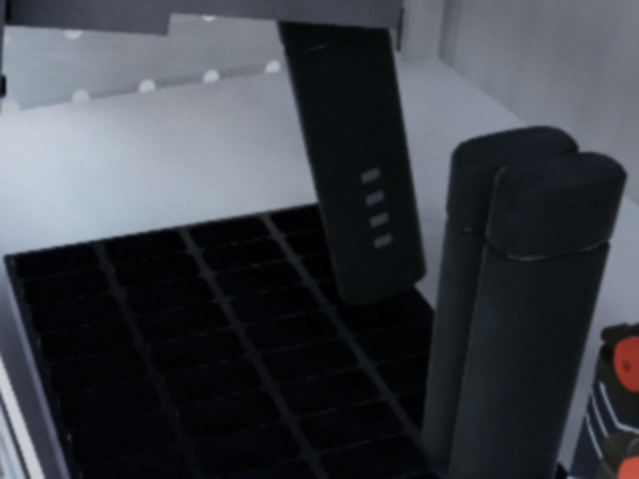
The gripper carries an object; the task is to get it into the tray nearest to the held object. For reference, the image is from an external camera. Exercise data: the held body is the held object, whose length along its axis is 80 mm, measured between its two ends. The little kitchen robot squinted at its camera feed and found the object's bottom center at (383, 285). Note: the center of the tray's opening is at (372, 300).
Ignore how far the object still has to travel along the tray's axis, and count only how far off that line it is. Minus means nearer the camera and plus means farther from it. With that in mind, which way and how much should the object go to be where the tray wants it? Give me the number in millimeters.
-1.9 mm
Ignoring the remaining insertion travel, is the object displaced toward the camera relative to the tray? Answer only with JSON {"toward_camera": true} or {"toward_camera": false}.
{"toward_camera": false}
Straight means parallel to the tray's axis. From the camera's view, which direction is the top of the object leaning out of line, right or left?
Left
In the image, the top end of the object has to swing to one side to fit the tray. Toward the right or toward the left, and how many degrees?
Toward the right, 12°
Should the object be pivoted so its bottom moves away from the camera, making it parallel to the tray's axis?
no
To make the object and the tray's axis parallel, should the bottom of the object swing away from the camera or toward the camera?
toward
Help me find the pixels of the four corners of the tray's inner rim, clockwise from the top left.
(266, 214), (338, 202), (507, 410), (417, 431)
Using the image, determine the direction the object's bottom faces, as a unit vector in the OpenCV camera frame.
[0.21, 0.69, 0.69]
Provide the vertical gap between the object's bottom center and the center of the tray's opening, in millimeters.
3.5
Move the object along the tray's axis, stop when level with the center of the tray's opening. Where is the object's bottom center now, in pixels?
(382, 296)
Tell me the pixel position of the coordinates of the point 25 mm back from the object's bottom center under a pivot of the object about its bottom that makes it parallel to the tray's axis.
(392, 193)
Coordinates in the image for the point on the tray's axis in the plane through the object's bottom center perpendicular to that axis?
(373, 288)
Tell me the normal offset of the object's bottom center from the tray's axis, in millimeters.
3.1
